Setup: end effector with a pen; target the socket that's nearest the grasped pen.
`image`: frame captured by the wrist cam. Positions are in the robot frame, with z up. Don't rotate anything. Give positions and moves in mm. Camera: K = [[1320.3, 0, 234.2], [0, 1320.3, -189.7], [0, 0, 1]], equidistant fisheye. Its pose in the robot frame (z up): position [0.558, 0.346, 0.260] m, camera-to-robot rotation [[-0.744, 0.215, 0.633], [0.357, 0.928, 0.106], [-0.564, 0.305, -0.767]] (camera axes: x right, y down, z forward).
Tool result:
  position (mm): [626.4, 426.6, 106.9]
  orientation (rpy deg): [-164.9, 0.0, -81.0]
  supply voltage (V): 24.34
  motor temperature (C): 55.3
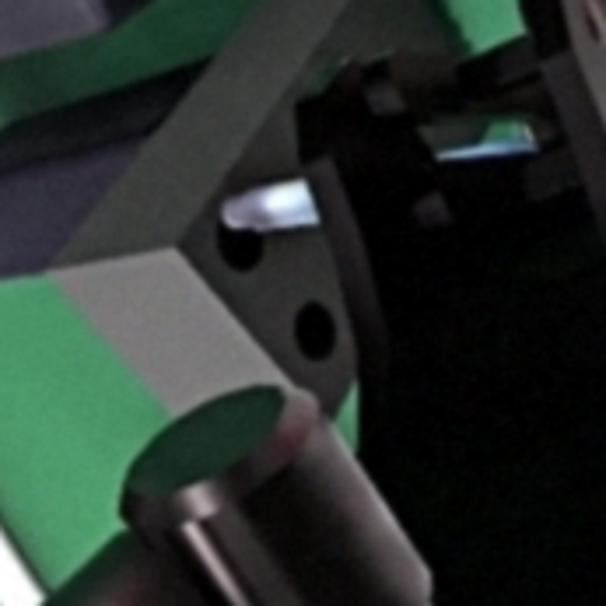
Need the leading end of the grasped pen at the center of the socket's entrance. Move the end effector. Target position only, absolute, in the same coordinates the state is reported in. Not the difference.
[629.6, 434.2, 105.3]
